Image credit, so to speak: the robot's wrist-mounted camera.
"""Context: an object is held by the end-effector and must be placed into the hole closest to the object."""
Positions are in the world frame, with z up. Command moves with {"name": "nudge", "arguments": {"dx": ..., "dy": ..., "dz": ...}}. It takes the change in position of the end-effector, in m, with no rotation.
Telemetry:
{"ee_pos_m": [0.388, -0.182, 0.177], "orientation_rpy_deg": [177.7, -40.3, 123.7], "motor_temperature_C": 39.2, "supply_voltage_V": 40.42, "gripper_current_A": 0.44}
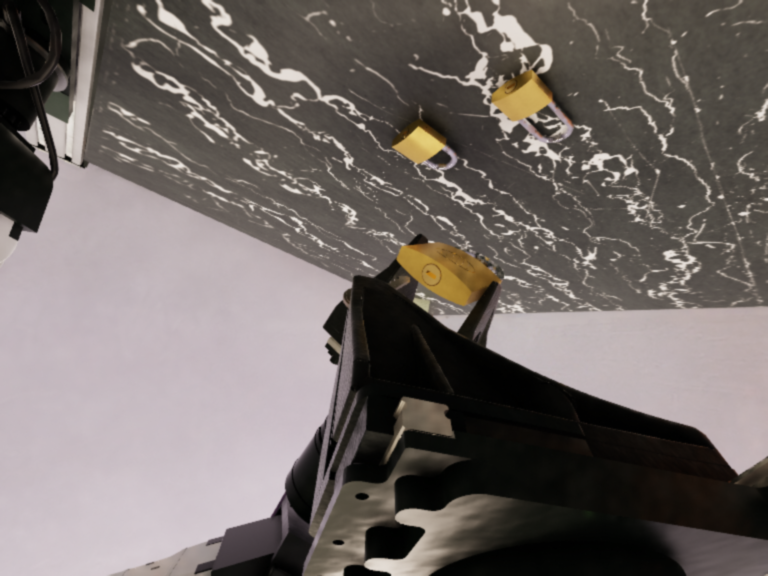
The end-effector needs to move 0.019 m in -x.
{"name": "nudge", "arguments": {"dx": -0.019, "dy": 0.000, "dz": 0.000}}
